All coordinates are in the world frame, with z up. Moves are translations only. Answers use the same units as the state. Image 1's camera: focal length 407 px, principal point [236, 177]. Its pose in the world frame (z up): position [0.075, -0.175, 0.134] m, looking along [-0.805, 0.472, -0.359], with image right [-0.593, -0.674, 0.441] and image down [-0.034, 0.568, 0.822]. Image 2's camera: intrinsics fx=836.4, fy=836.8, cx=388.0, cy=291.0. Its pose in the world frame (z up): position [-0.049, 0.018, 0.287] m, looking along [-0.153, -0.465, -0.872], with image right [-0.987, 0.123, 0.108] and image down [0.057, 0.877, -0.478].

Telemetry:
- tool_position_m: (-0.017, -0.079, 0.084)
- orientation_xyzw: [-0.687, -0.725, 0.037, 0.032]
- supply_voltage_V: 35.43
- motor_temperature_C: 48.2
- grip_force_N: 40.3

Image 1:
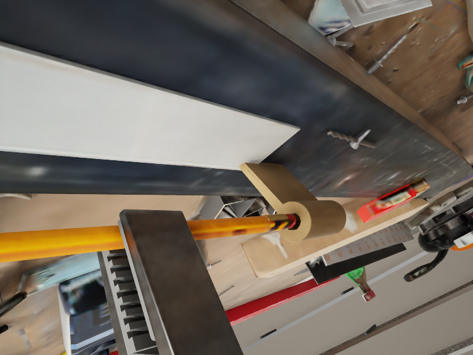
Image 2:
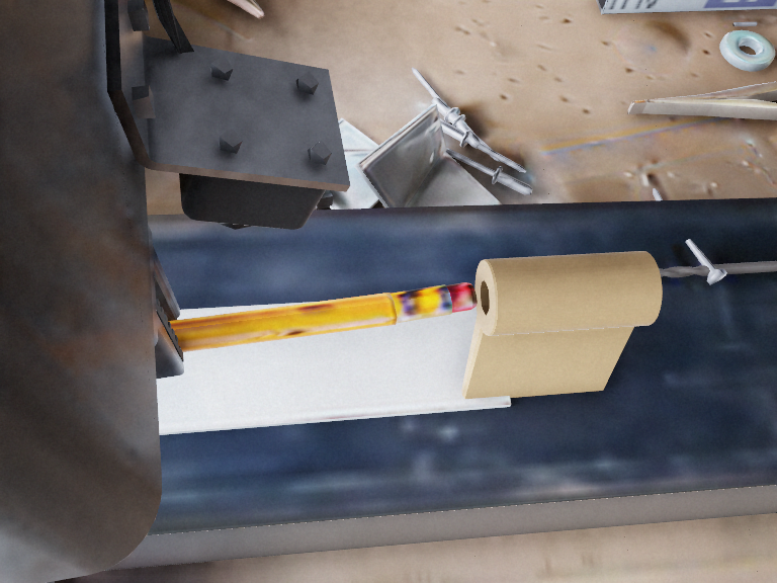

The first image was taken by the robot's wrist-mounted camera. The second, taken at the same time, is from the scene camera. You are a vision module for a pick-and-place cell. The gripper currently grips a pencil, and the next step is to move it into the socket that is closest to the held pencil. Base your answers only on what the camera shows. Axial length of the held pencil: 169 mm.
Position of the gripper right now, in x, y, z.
(-0.017, -0.079, 0.084)
